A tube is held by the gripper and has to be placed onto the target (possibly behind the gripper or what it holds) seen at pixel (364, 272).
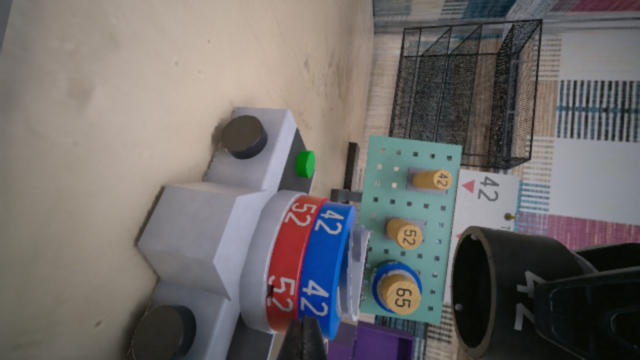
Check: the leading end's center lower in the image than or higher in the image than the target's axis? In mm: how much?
2.8 mm higher
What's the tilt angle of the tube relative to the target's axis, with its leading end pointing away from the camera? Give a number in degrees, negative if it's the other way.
-0.8
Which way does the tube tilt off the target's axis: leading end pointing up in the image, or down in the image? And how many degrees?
0.5° down
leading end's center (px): (467, 286)
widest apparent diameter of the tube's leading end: 133 px
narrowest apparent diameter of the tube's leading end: 45 px
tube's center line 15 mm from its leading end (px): (509, 294)
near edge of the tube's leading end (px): (495, 291)
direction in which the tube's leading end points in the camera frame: [-0.97, -0.12, 0.23]
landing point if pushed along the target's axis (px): (364, 265)
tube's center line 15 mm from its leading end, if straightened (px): (509, 295)
